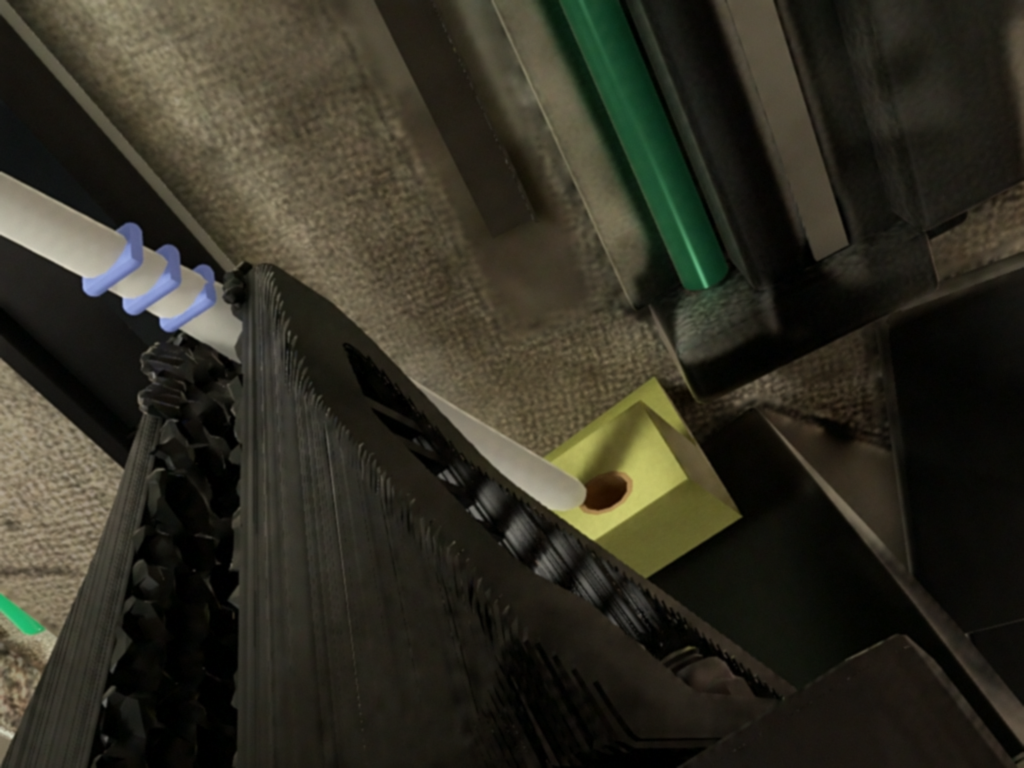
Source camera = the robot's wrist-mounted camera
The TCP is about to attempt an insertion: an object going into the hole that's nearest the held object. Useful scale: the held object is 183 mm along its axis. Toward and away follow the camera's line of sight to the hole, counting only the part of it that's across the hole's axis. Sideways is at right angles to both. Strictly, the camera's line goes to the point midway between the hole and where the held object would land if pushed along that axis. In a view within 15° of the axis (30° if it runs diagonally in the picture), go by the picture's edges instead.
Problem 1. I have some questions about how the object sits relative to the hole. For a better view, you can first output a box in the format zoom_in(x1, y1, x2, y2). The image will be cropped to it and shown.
zoom_in(470, 400, 680, 610)
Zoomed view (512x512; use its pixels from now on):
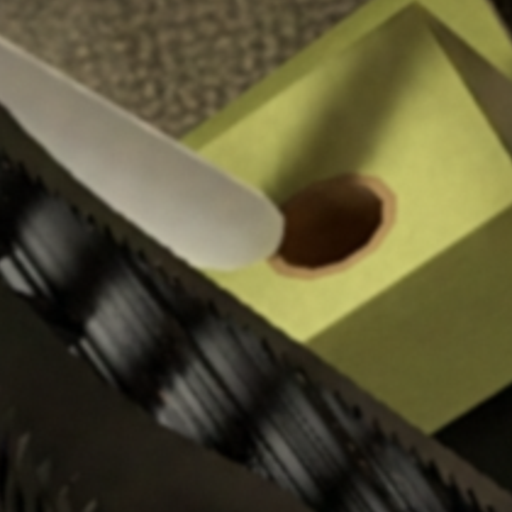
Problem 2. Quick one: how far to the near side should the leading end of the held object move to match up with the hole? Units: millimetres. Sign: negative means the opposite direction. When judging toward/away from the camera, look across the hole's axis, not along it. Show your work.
Leading end at (259, 247), hole at (328, 226)
Gap along the axis ≈ 2.6 mm
Pushed straight in, it lands at (271, 253)
Its miss has a component of 39.3 px to the far side
Scale that way ≈ 10.12 px/mm
Offset = 39.3 / 10.12 = 3.9 mm
Final answer: 3.9
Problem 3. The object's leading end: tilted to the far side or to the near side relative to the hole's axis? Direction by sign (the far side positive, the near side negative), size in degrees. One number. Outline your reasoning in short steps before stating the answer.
Leading end at (259, 247)
30 mm back along its center line: (97, 164)
If it were straight, that would be at (100, 171)
The difference has a component of 6.2 px to the far side
At about 11.0 px/mm, that's 6.2 / 11.0 = 0.6 mm
Its rear end leans asin(0.6 / 30) = 1° that way, so its leading end points to the near side
Final answer: -1
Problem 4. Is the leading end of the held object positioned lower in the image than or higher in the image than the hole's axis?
Lower
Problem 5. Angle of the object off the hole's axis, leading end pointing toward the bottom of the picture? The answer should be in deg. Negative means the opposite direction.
1
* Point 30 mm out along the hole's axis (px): (180, 147)
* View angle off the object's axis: 28°
